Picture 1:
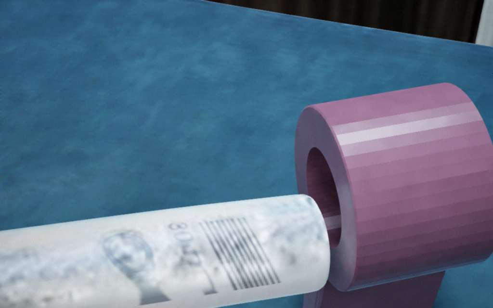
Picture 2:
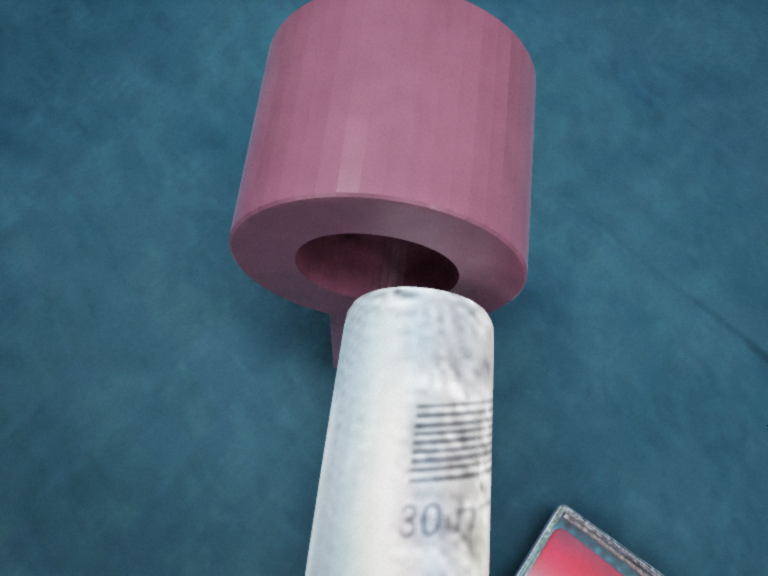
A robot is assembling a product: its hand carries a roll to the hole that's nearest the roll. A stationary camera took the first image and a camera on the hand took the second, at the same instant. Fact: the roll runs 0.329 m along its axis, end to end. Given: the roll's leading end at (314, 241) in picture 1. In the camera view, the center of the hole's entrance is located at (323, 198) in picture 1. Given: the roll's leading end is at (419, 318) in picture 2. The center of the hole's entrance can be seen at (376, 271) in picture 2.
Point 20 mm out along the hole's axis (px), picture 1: (270, 208)
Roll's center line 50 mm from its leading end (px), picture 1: (179, 260)
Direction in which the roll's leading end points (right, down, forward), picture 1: [0.96, -0.10, 0.28]
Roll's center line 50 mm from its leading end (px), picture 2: (400, 531)
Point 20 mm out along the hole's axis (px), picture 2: (366, 352)
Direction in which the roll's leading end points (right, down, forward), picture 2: [0.10, -0.87, 0.48]
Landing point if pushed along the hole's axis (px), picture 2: (422, 292)
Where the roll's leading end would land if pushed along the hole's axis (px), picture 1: (331, 238)
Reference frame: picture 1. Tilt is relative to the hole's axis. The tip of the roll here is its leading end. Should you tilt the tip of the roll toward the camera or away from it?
toward
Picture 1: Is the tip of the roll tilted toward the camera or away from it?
away
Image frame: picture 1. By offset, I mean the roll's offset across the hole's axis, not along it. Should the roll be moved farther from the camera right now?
Yes
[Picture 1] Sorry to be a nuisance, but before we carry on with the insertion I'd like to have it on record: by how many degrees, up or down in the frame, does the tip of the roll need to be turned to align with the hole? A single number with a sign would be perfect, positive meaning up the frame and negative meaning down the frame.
+3°
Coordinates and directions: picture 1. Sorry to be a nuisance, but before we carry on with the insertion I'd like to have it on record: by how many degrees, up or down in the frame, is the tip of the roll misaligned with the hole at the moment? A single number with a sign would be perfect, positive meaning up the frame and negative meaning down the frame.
-3°
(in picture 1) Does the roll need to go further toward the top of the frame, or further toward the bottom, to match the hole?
Further toward the top
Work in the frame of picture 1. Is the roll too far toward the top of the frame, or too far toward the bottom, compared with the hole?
Too far toward the bottom
